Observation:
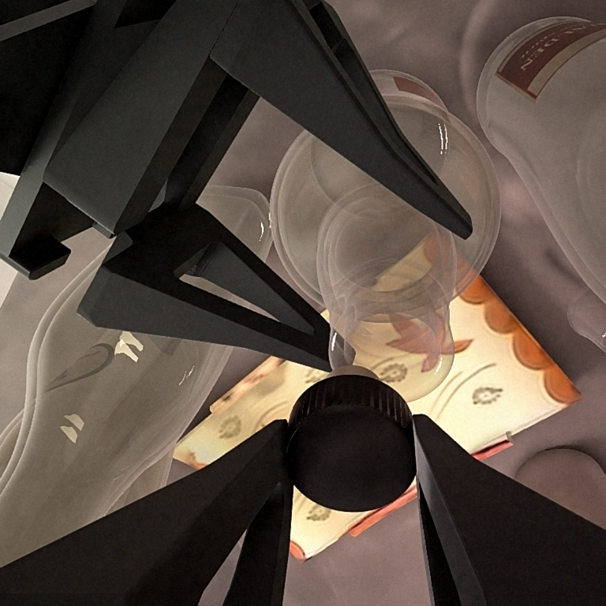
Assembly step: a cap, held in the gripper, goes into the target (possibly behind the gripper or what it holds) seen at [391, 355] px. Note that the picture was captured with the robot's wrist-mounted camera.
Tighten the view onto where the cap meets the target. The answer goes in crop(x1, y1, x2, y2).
crop(200, 210, 470, 480)
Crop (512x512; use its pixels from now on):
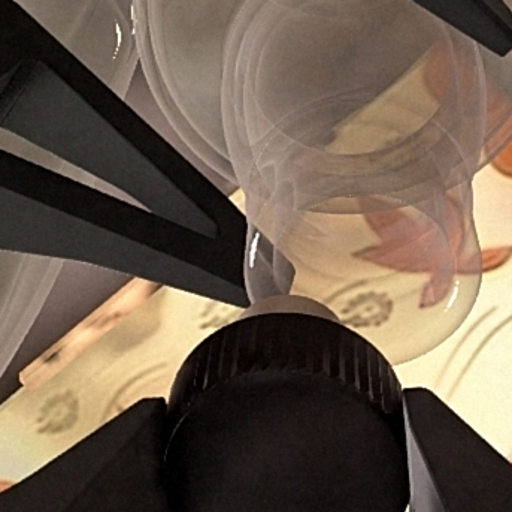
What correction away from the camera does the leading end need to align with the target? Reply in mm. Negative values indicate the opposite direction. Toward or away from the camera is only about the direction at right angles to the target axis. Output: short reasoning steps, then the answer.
Leading end at [289, 341], target at [362, 276]
Gap along the axis ≈ 1.1 mm
Pushed straight in, it lands at [289, 336]
Its miss has a component of 60.6 px away from the camera
Scale that way ≈ 6.49 px/mm
Offset = 60.6 / 6.49 = 9.3 mm
Answer: -9.3
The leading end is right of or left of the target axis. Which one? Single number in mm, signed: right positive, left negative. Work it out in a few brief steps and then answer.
Leading end at [289, 341], target at [362, 276]
Gap along the axis ≈ 1.1 mm
Pushed straight in, it lands at [289, 336]
Its miss has a component of 73.2 px left
Scale that way ≈ 7.81 px/mm
Offset = 73.2 / 7.81 = 9.4 mm
Answer: -9.4
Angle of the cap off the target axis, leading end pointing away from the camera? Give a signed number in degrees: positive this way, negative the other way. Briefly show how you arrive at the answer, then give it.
If it were straight, the cap would be seen about 36° from end-on
It's seen about 33° from end-on
Its tail end leans 36 - 33 = 3° toward the camera, so its leading end points away from the camera
Answer: 3
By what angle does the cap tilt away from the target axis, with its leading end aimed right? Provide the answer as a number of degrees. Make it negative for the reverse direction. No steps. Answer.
-1
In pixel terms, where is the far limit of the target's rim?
[361, 351]
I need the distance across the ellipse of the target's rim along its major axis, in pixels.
183 px
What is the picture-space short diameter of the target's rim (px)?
153 px
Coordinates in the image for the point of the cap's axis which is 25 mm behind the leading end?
[285, 466]
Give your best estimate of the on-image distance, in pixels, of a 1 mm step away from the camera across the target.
6.7
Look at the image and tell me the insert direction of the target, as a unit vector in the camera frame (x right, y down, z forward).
[0.10, -0.46, 0.88]
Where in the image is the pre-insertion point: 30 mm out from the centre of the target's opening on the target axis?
[371, 433]
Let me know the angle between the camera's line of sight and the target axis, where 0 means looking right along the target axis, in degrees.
32 deg
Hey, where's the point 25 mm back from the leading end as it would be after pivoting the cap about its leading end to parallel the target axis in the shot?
[283, 474]
